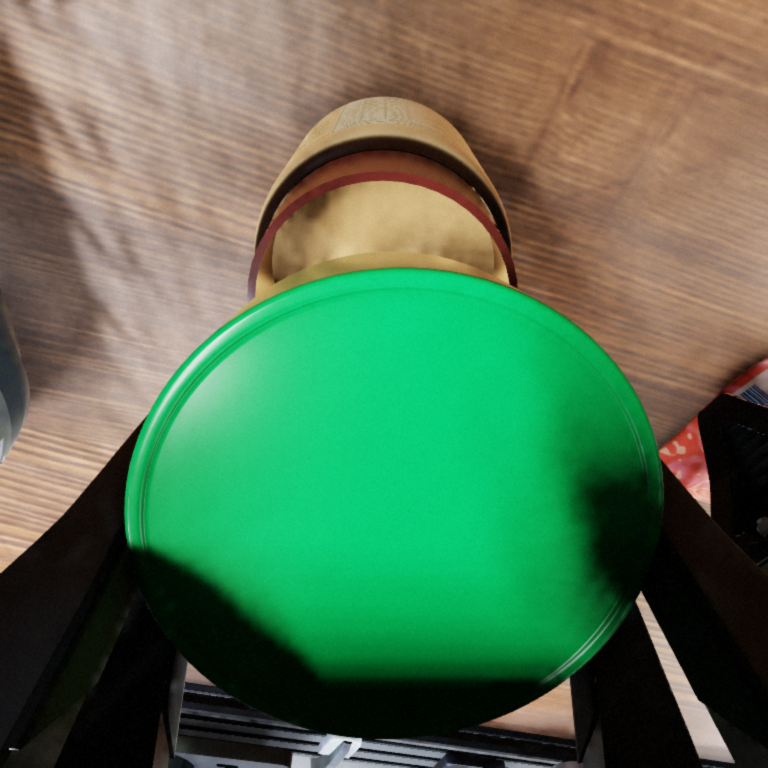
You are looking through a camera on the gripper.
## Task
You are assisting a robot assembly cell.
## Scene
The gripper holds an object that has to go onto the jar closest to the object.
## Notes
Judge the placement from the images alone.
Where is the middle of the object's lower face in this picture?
(390, 463)
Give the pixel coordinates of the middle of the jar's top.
(382, 312)
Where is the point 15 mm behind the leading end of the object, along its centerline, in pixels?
(396, 515)
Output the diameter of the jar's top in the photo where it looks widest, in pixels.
271 px
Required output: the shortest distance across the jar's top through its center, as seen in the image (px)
243 px
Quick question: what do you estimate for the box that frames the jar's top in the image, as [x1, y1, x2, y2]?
[246, 170, 516, 415]
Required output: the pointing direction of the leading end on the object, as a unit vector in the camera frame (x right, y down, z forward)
[-0.04, -0.30, 0.95]
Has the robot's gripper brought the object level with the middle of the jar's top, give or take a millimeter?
no
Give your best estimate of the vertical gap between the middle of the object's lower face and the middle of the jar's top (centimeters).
4.18 cm
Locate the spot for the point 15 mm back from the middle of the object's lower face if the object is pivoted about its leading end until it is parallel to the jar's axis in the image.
(391, 542)
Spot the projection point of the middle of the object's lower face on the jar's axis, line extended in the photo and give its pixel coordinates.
(381, 440)
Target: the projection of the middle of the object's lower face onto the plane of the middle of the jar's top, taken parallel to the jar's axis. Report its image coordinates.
(388, 332)
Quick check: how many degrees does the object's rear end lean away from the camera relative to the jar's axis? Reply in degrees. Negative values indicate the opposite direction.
-18.0
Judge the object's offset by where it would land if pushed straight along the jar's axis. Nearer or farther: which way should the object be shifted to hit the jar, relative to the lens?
Nearer
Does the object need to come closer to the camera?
Yes.
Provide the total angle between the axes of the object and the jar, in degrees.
18.1 degrees
